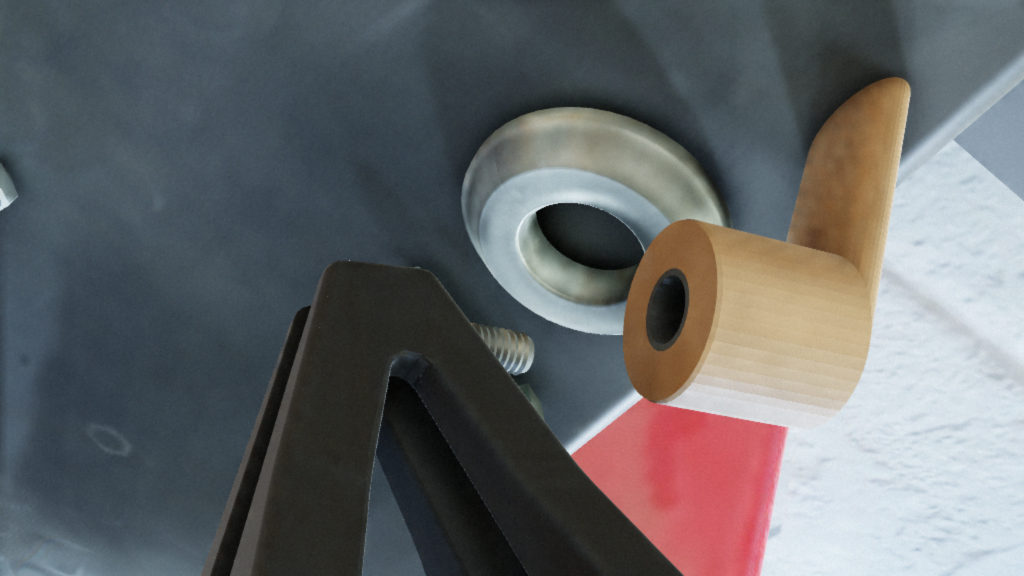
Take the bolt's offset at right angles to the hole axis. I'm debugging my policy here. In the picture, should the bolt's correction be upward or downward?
Upward
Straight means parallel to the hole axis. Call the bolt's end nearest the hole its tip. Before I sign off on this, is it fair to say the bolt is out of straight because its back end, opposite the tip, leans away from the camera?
No
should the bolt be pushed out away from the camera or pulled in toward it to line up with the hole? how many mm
pulled in toward the camera, 21.6 mm
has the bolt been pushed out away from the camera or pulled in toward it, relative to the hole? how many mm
pushed out away from the camera, 21.6 mm
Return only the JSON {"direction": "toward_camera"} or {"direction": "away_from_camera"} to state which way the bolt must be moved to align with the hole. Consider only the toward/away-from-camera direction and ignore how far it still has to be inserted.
{"direction": "toward_camera"}
